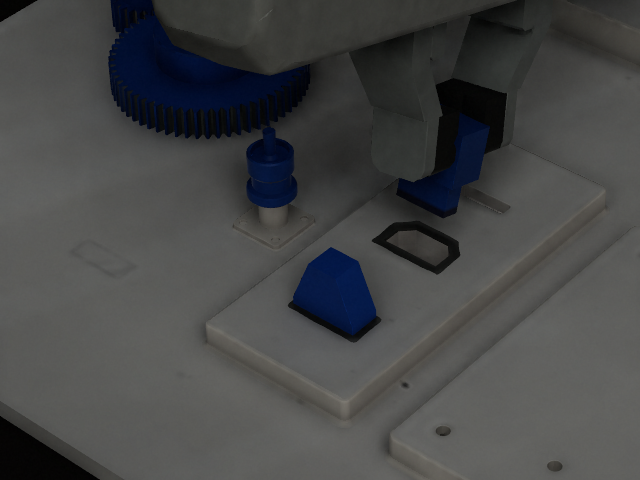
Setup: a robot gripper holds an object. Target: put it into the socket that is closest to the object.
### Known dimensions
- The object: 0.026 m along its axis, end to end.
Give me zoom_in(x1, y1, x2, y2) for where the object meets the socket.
zoom_in(400, 150, 540, 290)
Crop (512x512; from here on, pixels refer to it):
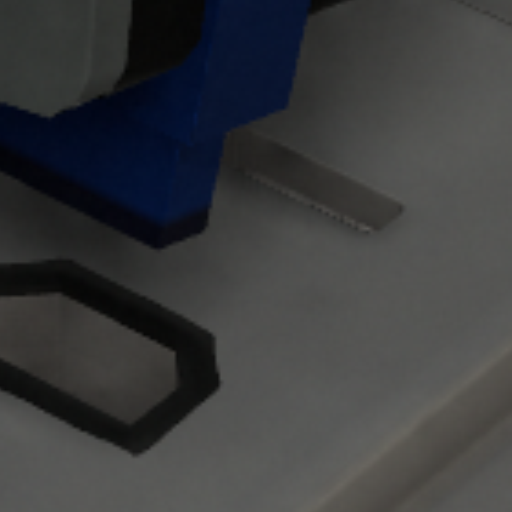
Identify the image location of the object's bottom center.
[103, 193]
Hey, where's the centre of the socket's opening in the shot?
[77, 345]
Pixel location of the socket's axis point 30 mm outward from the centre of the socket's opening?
[77, 29]
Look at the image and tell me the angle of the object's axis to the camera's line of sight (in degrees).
65°
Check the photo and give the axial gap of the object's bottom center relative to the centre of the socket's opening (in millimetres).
15.8 mm
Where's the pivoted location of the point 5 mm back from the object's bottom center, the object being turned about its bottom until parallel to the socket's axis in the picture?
[103, 140]
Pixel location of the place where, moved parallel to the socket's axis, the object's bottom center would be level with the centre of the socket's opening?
[103, 357]
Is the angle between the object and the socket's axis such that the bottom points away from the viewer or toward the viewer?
toward
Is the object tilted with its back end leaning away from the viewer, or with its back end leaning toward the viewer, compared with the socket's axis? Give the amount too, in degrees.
away, 13°
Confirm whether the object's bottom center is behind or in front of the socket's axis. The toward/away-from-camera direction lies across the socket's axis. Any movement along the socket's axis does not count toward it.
in front
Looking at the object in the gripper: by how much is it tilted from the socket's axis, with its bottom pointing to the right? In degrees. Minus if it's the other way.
-10
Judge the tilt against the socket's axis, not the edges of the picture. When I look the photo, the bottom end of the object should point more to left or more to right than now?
right
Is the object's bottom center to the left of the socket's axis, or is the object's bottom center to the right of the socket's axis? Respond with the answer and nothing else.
right
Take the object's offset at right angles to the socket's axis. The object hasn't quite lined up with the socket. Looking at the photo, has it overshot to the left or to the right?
It has overshot to the right.
